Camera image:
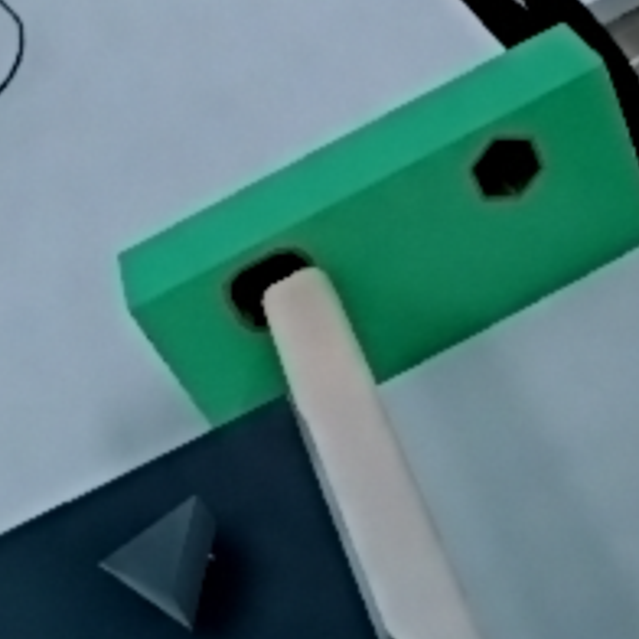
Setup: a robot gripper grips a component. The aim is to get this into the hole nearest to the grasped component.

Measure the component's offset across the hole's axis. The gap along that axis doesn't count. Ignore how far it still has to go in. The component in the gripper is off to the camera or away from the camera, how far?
Away from the camera, 2.7 mm.
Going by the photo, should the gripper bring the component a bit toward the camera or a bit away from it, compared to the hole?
A bit toward the camera, 2.7 mm.
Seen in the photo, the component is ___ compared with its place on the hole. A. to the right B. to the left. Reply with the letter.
A
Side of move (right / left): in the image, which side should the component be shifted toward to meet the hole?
Left
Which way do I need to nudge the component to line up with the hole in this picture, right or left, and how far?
Left, 3.8 mm
